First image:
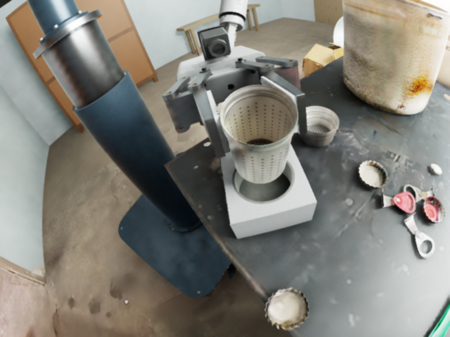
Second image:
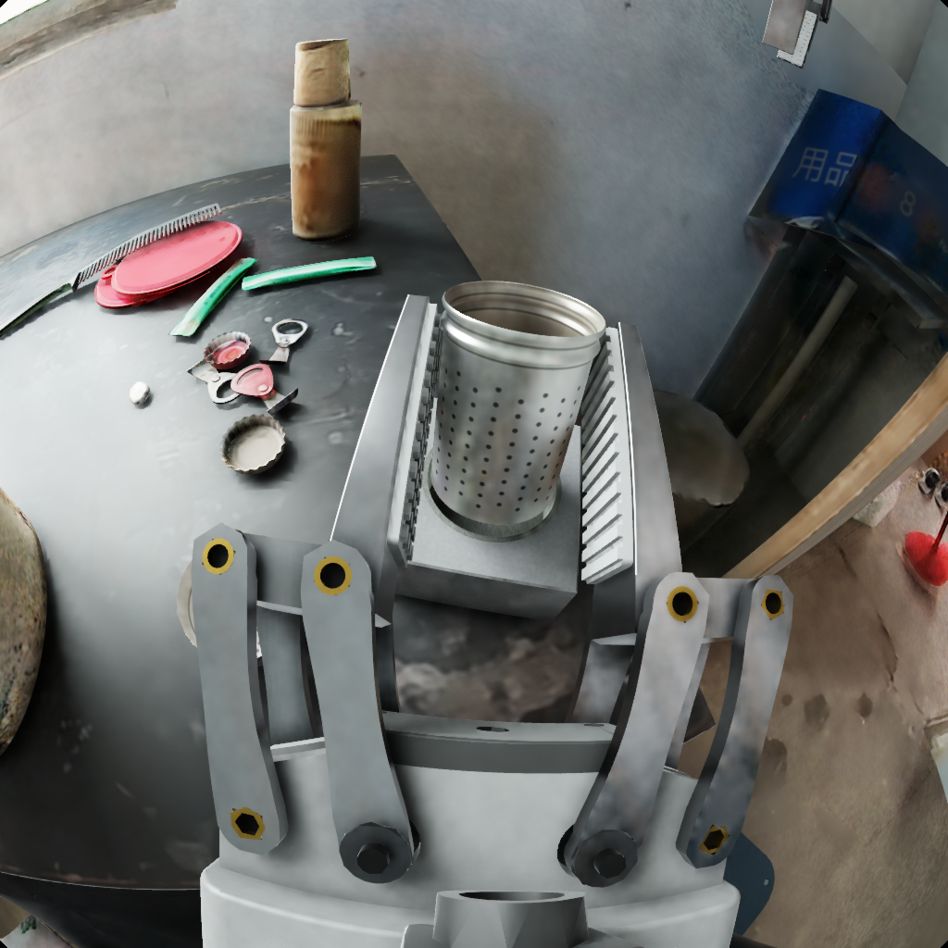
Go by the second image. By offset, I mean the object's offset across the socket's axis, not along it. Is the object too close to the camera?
Yes.
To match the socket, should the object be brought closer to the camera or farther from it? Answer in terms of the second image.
Farther
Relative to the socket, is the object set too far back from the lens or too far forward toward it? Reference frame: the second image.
Too far forward toward the lens, 8 mm.
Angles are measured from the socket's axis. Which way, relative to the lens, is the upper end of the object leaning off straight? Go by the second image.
Away from the lens
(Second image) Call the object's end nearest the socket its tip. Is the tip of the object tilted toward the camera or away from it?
toward
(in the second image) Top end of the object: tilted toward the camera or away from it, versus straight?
Away
